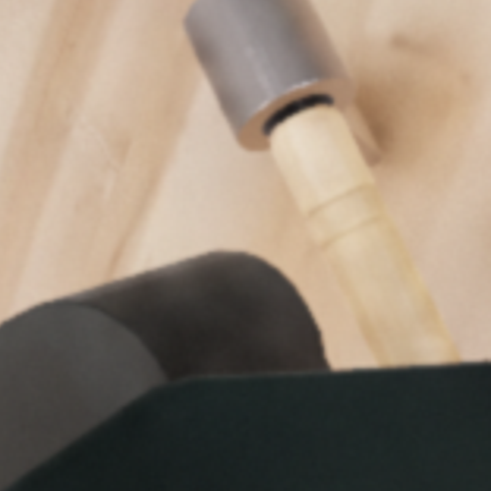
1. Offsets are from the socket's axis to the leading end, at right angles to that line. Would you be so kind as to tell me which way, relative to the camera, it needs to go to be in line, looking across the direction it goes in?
Away from the camera

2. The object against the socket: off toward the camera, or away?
toward the camera

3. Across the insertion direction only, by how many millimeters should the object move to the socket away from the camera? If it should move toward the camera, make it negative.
+12.7 mm

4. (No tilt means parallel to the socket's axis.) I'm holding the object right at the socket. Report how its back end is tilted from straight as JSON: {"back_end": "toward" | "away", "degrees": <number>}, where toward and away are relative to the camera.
{"back_end": "away", "degrees": 11.2}

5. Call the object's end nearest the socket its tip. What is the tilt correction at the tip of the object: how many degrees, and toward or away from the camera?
11.2° away from the camera
